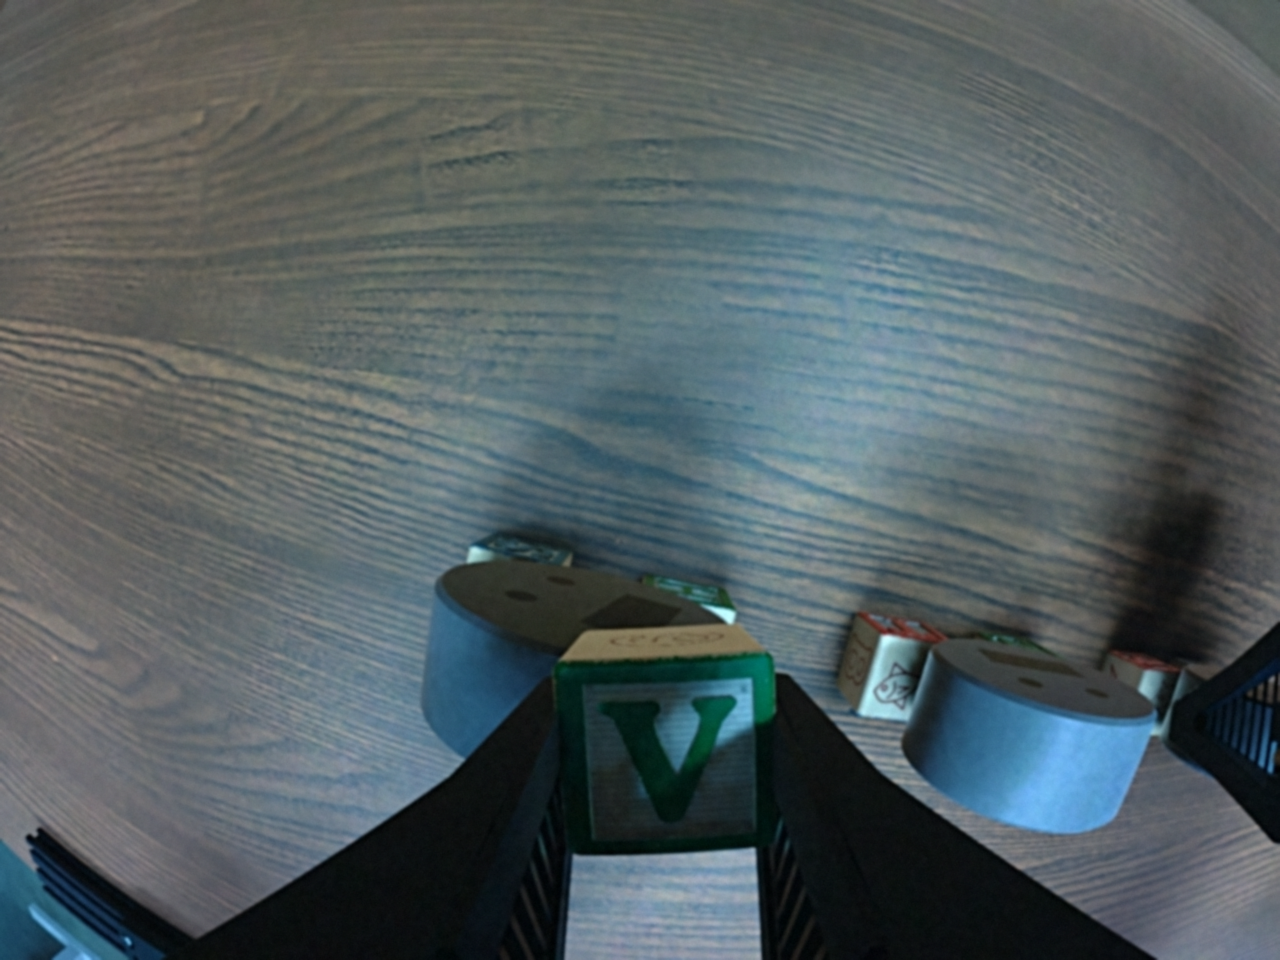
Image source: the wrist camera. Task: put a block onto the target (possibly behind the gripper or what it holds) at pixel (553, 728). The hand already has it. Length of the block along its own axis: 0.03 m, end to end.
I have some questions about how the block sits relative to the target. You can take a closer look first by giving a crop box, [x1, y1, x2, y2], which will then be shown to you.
[330, 330, 960, 960]
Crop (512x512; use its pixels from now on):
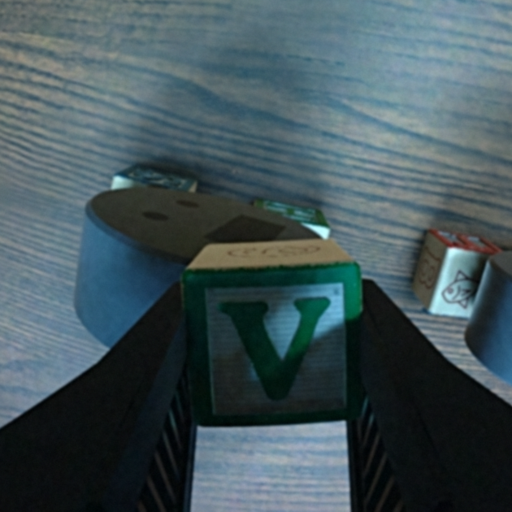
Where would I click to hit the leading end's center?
(272, 305)
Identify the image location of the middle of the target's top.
(181, 323)
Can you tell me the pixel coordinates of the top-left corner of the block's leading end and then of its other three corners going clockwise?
(202, 244), (335, 237), (339, 361), (210, 367)
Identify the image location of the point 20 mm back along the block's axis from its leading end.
(273, 333)
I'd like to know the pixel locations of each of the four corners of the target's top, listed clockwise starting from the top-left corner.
(156, 254), (230, 271), (205, 385), (138, 369)
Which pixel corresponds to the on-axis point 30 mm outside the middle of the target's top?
(155, 392)
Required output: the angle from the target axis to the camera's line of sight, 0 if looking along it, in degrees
28
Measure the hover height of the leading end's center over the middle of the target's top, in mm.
4.1
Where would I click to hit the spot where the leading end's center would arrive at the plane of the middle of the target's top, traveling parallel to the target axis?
(272, 298)
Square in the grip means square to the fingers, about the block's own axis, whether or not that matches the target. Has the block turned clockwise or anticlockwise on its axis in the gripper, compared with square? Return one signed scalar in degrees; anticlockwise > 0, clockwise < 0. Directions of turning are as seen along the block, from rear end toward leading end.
2
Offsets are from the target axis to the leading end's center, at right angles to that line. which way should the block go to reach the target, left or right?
left
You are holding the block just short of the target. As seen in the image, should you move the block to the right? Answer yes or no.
No
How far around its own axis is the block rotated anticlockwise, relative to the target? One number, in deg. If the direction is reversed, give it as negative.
15
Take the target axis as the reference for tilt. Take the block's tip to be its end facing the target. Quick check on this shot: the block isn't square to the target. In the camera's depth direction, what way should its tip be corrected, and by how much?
Toward the camera, 9°
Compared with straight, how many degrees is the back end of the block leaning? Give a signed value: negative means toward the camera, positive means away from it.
-9°
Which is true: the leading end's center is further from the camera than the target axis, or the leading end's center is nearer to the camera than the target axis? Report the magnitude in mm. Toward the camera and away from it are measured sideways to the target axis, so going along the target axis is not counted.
10.9 mm nearer
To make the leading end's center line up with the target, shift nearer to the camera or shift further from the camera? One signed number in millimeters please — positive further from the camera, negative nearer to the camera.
10.9
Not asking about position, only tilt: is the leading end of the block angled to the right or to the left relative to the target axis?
Right
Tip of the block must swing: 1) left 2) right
1
